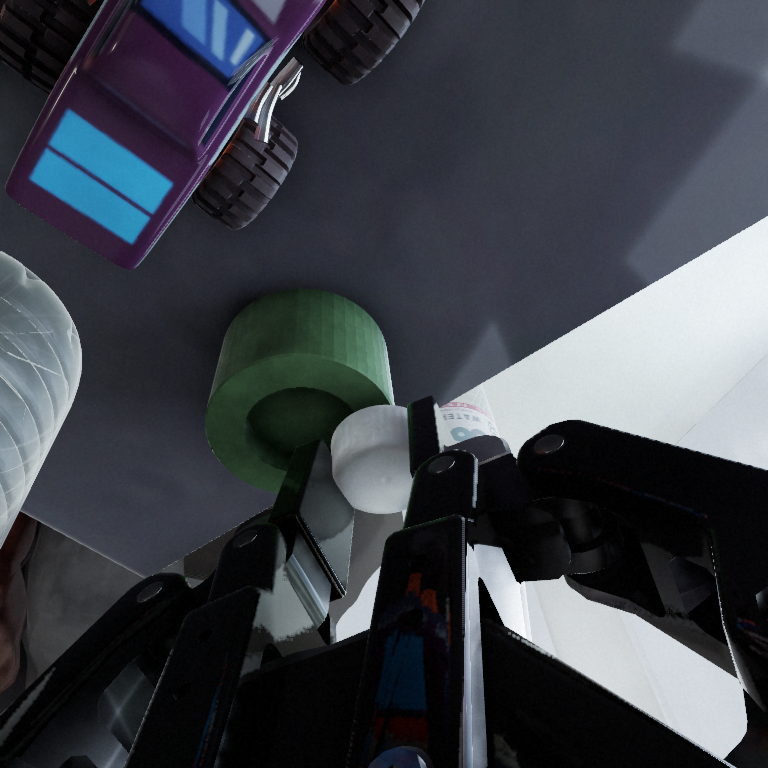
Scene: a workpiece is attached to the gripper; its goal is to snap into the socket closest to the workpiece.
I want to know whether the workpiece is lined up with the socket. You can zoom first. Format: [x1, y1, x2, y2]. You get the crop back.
[220, 270, 600, 650]
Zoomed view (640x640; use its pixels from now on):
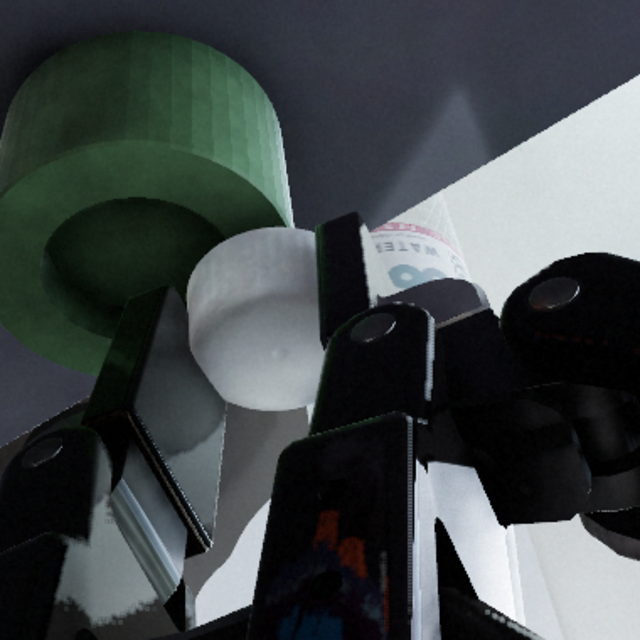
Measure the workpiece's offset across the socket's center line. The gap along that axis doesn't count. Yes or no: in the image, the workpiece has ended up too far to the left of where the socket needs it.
No
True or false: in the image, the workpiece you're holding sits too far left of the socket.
False
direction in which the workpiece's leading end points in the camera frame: [-0.08, -0.61, 0.79]
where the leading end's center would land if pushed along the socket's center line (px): (272, 285)
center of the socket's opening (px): (138, 273)
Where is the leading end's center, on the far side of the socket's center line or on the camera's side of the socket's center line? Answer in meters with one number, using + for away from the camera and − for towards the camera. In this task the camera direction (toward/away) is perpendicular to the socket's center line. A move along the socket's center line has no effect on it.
0.004
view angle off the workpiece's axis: 44°
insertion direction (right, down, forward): [-0.07, -0.61, 0.79]
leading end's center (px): (273, 294)
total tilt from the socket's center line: 0°
